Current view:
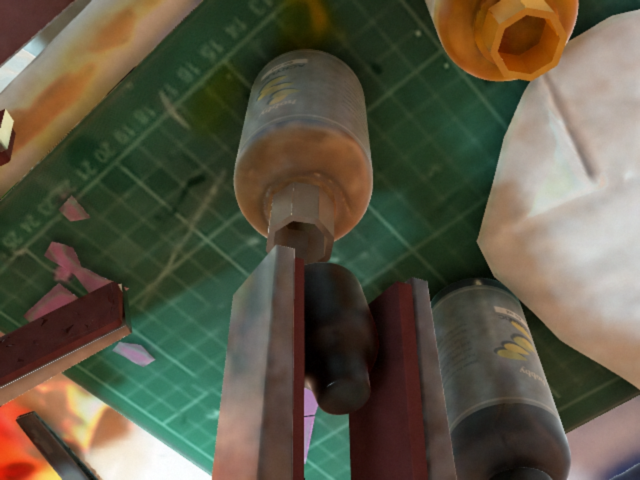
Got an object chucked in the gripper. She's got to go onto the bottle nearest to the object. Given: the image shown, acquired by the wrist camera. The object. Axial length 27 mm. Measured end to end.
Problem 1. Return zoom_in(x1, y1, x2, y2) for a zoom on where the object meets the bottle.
zoom_in(220, 170, 500, 450)
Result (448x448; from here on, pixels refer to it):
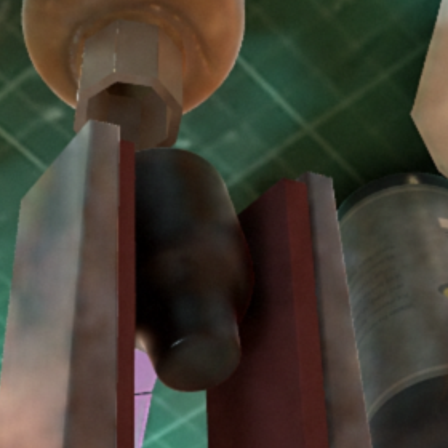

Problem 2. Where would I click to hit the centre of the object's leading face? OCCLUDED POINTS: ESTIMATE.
(151, 205)

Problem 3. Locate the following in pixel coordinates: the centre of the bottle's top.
(127, 119)

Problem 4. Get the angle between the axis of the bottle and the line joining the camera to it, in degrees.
33.8 degrees

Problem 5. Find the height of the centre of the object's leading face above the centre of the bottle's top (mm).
12 mm

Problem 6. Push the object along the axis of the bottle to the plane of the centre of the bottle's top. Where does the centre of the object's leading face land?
(153, 152)

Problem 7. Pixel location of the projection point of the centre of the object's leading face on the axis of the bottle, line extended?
(124, 170)

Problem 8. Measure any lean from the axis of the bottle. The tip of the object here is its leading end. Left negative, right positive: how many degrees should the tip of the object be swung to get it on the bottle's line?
12.1°

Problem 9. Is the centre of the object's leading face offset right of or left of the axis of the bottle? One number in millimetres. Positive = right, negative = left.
4

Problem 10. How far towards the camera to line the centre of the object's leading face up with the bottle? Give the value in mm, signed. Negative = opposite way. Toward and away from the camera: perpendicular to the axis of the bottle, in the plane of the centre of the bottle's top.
5

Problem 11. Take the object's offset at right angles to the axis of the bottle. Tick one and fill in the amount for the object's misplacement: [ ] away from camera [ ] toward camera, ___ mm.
Away from camera, 5 mm
